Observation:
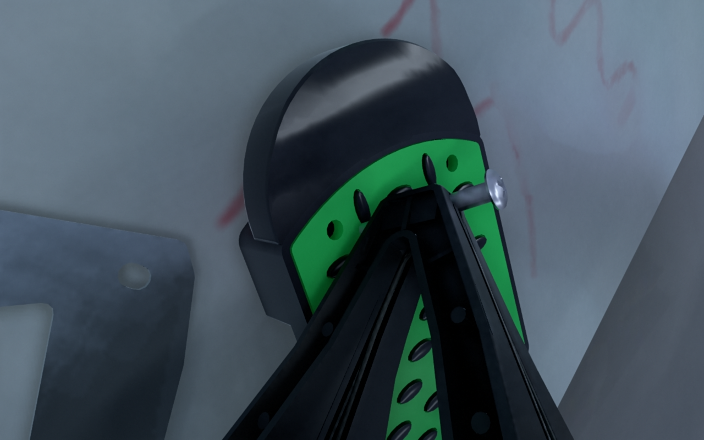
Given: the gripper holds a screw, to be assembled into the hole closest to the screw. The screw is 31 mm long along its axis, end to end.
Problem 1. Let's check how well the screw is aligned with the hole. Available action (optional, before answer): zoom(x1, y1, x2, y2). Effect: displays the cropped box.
zoom(300, 120, 510, 330)
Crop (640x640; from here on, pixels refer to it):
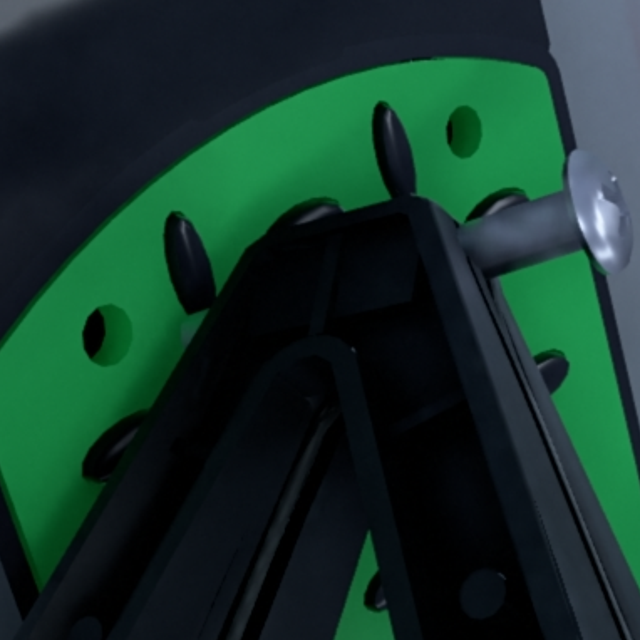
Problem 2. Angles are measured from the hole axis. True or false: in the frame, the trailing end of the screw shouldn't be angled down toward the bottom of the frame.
False
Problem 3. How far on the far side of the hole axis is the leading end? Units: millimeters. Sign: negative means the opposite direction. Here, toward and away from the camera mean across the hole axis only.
5.7
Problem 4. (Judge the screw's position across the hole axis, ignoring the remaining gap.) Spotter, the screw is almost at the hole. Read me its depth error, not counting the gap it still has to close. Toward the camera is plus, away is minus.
-5.7 mm
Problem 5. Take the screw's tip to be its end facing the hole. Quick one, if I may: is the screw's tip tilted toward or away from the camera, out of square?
Toward
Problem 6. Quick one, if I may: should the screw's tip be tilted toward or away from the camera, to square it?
Away
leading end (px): (196, 342)
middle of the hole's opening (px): (107, 335)
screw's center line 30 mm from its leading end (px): (604, 209)
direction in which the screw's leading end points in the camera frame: [-0.81, 0.28, 0.52]
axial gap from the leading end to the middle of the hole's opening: 2.6 mm
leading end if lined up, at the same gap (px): (131, 339)
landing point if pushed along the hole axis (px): (173, 339)
